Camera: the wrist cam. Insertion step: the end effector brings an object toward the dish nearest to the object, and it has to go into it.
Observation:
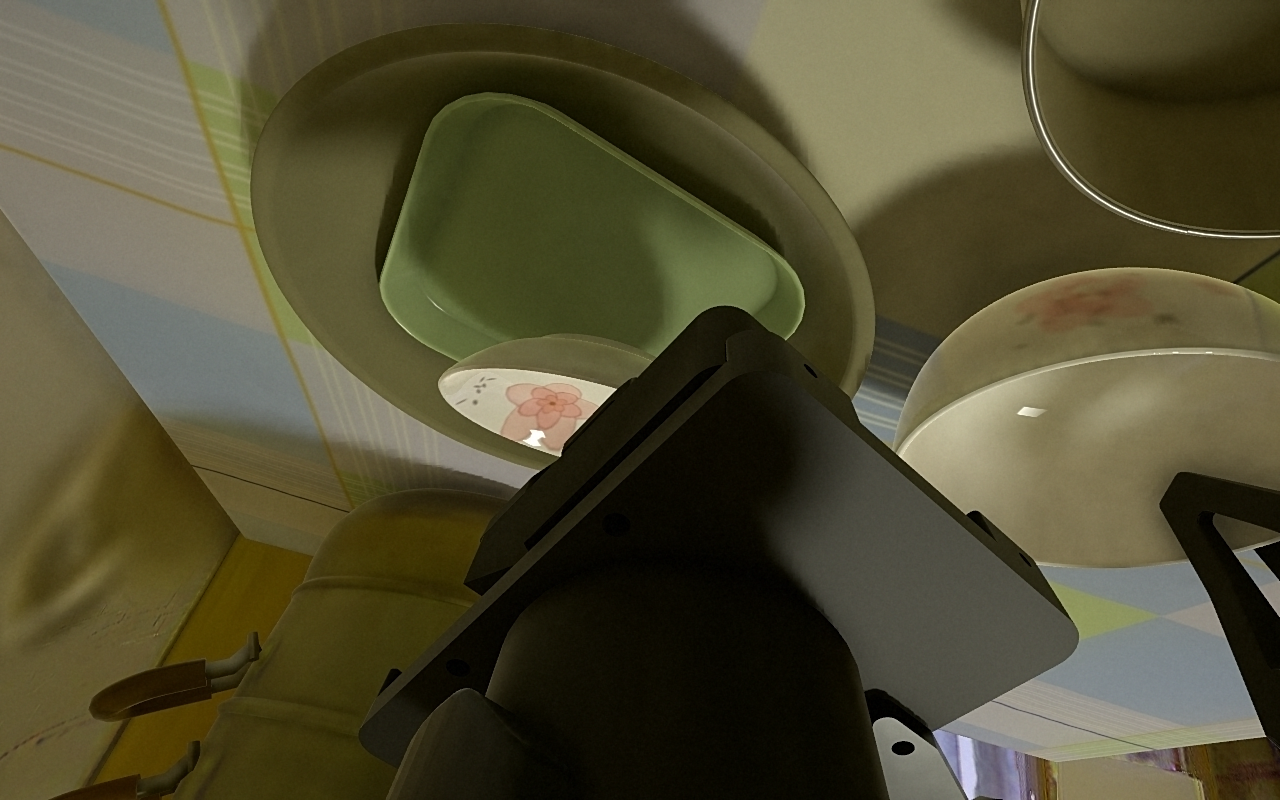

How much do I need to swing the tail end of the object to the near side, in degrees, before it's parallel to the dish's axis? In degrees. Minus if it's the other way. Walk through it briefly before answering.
If it were straight, the object would be seen about 54° from end-on
It's seen about 70° from end-on
Its tail end leans 70 - 54 = 16° to the far side, so its leading end points to the near side
Final answer: +16
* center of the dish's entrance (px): (558, 337)
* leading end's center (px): (605, 369)
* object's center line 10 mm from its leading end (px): (598, 396)
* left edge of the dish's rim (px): (271, 244)
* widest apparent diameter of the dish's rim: 614 px
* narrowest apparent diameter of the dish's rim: 393 px
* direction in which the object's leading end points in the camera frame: [0.22, -0.92, 0.32]
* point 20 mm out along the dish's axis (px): (542, 381)
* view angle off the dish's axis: 52°
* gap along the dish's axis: 10.5 mm
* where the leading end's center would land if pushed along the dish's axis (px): (611, 346)
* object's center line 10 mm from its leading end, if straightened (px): (598, 392)
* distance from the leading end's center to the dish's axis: 19.4 mm
